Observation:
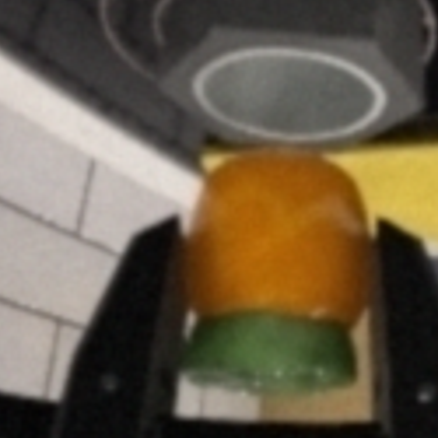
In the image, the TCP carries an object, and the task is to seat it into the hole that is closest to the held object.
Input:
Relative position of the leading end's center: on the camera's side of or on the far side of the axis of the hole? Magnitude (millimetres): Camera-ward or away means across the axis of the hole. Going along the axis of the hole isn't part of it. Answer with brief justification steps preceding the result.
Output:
Leading end at (283, 176), hole at (288, 99)
Gap along the axis ≈ 17.9 mm
Pushed straight in, it lands at (289, 105)
Its miss has a component of 5.9 px away from the camera
Scale that way ≈ 2.0 px/mm
Offset = 5.9 / 2.0 = 3.0 mm
Answer: 3.0 mm to the far side
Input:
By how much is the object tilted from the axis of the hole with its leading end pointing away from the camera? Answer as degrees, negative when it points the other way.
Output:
+5
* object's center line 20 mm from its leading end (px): (278, 261)
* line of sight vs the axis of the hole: 62 degrees
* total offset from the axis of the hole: 2.9 mm
